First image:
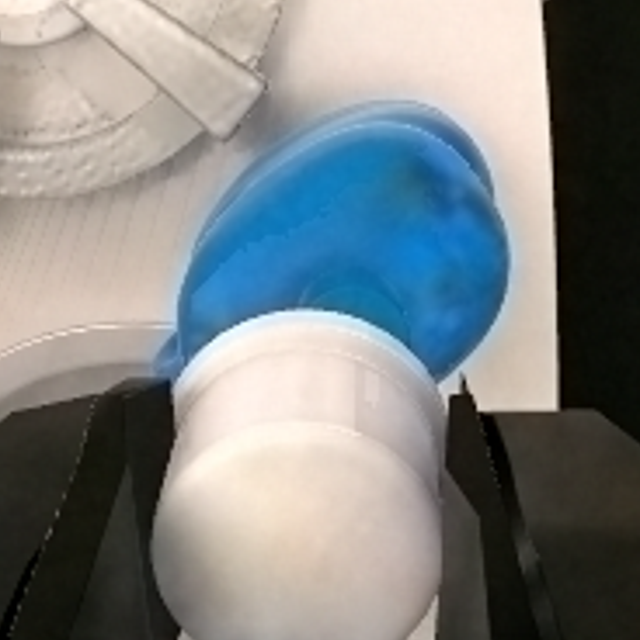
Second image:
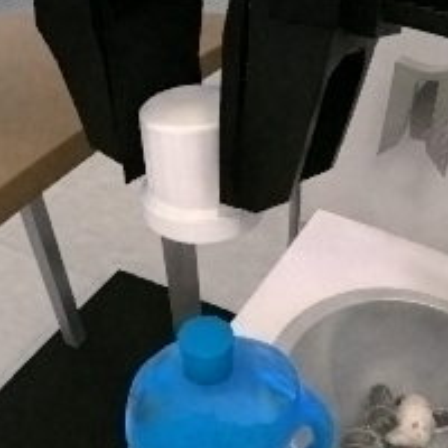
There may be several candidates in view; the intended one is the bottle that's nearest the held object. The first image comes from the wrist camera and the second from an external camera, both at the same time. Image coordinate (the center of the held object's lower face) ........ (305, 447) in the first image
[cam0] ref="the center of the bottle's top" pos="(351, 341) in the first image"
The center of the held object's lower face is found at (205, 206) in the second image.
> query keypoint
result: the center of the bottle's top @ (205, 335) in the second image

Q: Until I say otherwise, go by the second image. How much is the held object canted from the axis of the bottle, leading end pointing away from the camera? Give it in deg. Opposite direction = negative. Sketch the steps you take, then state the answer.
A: If it were straight, the held object would be seen about 56° from end-on
It's seen about 55° from end-on
Its back end leans 56 - 55 = 1° nearer to the camera, so its leading end points further from the camera
Answer: +1
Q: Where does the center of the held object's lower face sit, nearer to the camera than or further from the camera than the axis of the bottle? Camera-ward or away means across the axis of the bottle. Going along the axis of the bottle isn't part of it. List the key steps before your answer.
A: The second image: leading end at (205, 206), bottle at (205, 335)
The first image: leading end at (305, 447), bottle at (351, 341)
Let g be the gap along the axis, d the offset away from the second image's camera, and s the offset to the right in the second image
s ≈ 2.1 mm
In the second image it looks 26.5 mm out along the axis: 0.68 g + 0.73 d - 0.01 s = 26.5
In the first image it looks -4.7 mm across the axis (right is positive): 0.54 d - 0.84 s = -4.7
Solving: g = 44.8 mm, d = -5.4 mm
Answer: Nearer
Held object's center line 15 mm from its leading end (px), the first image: (300, 514)
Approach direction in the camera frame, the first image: [0.08, -0.10, 0.99]
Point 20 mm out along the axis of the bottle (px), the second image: (201, 279)
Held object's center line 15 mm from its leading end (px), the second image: (198, 143)
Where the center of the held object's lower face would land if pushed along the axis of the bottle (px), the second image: (214, 350)
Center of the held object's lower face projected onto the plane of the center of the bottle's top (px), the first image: (313, 319)
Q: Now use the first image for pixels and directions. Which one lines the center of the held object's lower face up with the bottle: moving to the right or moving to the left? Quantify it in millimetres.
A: 4.9 mm right
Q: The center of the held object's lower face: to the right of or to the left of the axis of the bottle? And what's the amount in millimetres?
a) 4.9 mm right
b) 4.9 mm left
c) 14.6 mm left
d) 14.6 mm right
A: b
